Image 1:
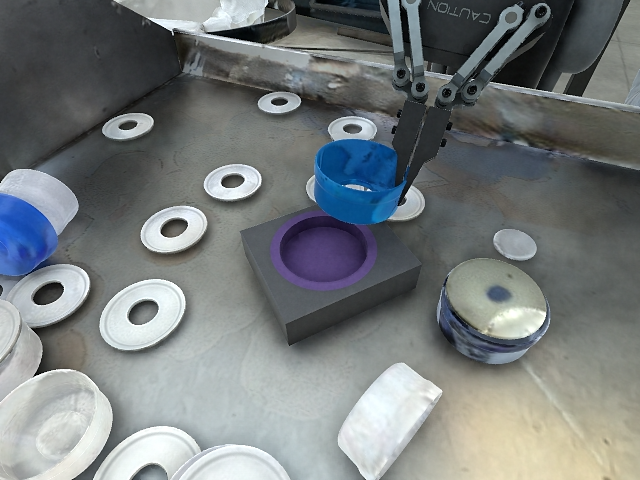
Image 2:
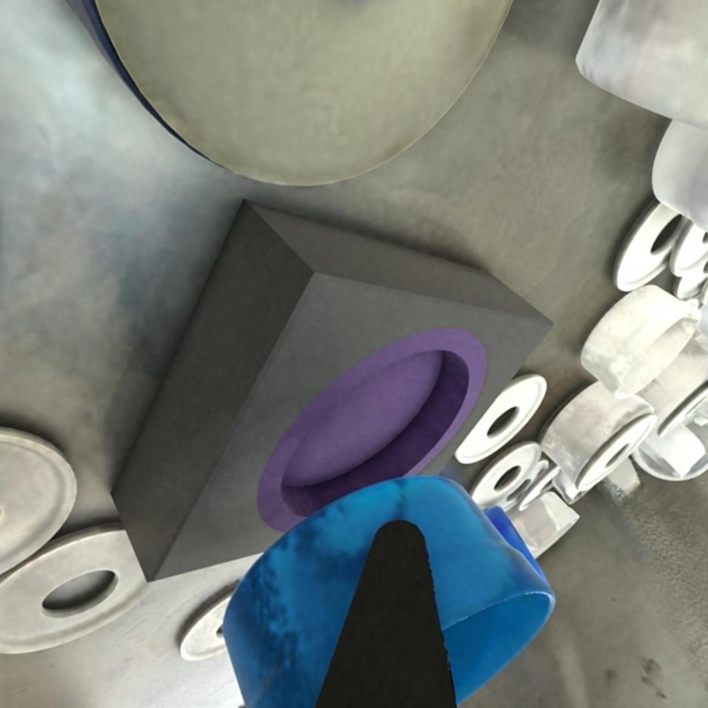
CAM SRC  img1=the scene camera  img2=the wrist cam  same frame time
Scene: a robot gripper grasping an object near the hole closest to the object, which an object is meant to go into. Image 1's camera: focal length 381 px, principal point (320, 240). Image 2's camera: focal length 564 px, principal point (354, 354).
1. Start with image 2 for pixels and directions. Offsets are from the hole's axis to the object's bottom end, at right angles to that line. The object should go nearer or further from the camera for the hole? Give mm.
Further, 18 mm.

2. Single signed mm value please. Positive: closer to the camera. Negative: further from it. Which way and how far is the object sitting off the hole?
18

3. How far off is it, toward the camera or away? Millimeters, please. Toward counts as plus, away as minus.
+18 mm

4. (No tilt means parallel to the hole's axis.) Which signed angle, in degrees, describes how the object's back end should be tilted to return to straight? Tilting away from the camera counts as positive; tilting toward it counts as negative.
+6°

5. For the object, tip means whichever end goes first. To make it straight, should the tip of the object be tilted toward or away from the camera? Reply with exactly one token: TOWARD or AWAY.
TOWARD

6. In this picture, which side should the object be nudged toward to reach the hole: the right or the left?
It should be nudged toward the right.

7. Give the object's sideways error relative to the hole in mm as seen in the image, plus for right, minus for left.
-23 mm

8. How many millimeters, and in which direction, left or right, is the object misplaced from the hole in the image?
23 mm, left

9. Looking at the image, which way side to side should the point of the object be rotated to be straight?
Left
